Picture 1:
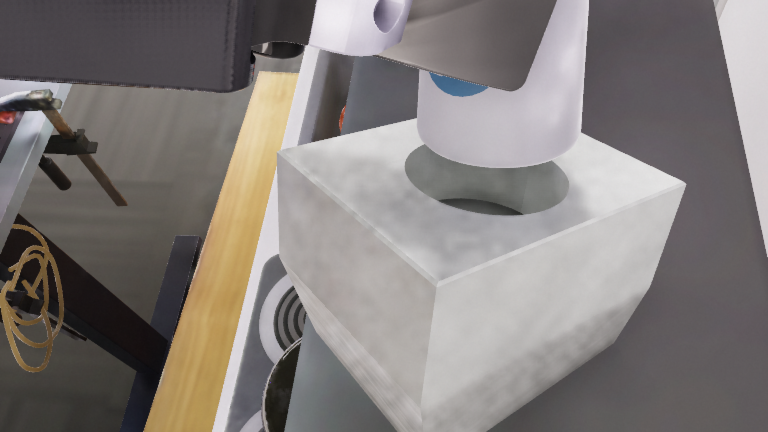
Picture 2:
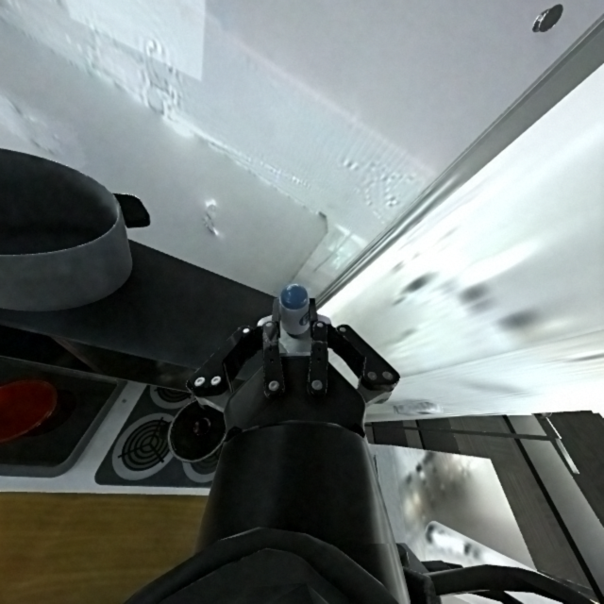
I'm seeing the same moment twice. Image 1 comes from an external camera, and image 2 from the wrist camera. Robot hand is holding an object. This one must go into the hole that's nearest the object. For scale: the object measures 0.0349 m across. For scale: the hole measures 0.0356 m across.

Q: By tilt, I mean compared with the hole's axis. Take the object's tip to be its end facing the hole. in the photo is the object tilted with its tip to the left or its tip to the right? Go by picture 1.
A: right
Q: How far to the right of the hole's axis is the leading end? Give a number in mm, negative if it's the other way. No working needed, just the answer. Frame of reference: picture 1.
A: +0.9
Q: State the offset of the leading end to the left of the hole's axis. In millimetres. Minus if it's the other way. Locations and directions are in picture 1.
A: -0.9
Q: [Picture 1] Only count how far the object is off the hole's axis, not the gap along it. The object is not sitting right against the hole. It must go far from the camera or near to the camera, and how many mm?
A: Near to the camera, by 5.3 mm.
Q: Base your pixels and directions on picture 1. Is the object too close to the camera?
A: No.
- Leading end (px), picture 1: [496, 136]
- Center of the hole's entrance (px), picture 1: [486, 172]
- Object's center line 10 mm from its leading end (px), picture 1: [499, 93]
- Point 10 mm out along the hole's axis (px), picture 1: [493, 130]
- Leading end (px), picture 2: [295, 322]
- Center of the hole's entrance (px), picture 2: [299, 326]
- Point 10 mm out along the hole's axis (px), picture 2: [299, 321]
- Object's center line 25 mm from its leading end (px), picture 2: [295, 310]
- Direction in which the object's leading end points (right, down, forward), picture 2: [0.00, 0.62, 0.79]
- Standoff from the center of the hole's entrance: 6.3 mm
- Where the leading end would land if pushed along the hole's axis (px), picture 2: [295, 325]
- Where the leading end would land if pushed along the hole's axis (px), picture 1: [492, 162]
